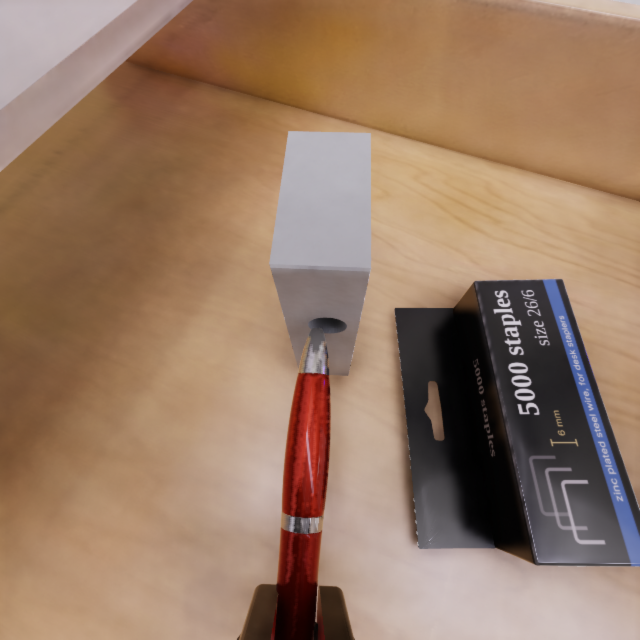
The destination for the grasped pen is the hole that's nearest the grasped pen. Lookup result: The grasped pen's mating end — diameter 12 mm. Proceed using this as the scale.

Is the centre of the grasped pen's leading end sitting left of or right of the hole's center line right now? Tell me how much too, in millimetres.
3 mm left
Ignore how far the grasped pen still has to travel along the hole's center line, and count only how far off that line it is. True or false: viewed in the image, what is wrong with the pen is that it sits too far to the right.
False
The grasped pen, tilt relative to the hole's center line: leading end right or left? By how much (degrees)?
1° right
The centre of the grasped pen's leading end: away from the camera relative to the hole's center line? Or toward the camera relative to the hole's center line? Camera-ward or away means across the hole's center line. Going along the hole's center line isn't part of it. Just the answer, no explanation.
Toward
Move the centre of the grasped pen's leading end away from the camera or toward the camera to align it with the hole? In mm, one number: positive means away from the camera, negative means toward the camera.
3
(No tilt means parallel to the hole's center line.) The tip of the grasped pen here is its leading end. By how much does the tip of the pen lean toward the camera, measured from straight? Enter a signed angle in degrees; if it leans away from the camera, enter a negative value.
7°
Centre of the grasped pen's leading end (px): (317, 328)
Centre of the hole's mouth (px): (327, 325)
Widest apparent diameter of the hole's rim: 39 px
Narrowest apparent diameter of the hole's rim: 16 px
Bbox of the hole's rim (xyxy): [307, 317, 347, 333]
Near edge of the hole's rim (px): (328, 317)
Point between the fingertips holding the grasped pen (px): (296, 632)
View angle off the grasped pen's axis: 74°
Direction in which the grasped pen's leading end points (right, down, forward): [0.07, -0.95, 0.30]
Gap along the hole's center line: 3 mm
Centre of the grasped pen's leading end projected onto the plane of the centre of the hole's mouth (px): (317, 321)
